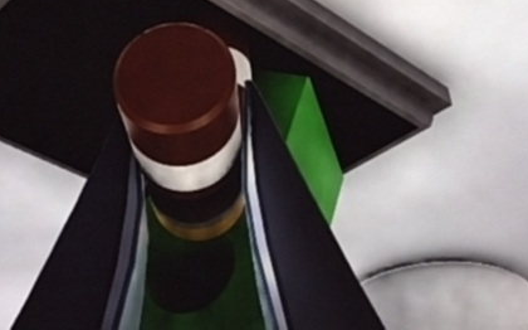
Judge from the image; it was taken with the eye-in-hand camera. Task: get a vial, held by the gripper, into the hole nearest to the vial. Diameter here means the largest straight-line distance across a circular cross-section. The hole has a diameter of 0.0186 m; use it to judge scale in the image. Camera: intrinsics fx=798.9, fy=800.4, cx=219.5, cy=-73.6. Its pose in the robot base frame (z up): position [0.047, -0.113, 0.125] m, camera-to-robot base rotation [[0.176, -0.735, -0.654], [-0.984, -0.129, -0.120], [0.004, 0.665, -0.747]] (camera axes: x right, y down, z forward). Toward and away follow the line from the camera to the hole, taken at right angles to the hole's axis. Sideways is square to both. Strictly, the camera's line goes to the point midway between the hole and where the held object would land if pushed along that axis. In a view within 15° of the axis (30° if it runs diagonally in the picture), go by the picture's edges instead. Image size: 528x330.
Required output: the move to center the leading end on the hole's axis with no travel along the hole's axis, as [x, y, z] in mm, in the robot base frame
[-4.2, 8.5, 0.1]
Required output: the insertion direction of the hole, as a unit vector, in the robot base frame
[-0.90, -0.44, 0.00]
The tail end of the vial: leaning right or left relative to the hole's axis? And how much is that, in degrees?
right, 6 deg
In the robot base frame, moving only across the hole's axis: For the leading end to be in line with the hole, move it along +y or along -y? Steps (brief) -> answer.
Move right ≈ -8.2 mm, along [0.38, -0.77, -0.51]
Move to the far side ≈ 4.7 mm, along [-0.23, 0.46, -0.86]
y: -8.2 × -0.77 + 4.7 × 0.46 = 8.5 mm
=> +y
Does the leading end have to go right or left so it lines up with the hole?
left
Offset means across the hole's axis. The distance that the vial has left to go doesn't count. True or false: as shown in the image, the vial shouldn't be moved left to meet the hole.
False
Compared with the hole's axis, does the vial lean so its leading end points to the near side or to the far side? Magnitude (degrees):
far side, 15 deg
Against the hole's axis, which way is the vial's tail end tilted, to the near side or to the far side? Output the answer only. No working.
near side
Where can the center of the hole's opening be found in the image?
[187, 262]
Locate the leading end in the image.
[198, 192]
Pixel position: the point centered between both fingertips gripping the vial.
[188, 106]
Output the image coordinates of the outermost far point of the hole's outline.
[165, 225]
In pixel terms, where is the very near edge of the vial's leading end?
[223, 233]
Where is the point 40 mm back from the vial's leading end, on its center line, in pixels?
[175, 81]
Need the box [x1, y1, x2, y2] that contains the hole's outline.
[141, 215, 234, 312]
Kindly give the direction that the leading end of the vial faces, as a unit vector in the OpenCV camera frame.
[0.06, 0.62, 0.78]
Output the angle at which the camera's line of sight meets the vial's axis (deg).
21 deg
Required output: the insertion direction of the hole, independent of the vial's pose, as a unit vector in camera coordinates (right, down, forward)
[0.28, 0.72, 0.64]
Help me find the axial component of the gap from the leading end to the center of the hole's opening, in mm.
23.1 mm
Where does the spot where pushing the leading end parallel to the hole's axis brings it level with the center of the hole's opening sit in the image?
[235, 255]
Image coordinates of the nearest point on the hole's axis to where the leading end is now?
[146, 201]
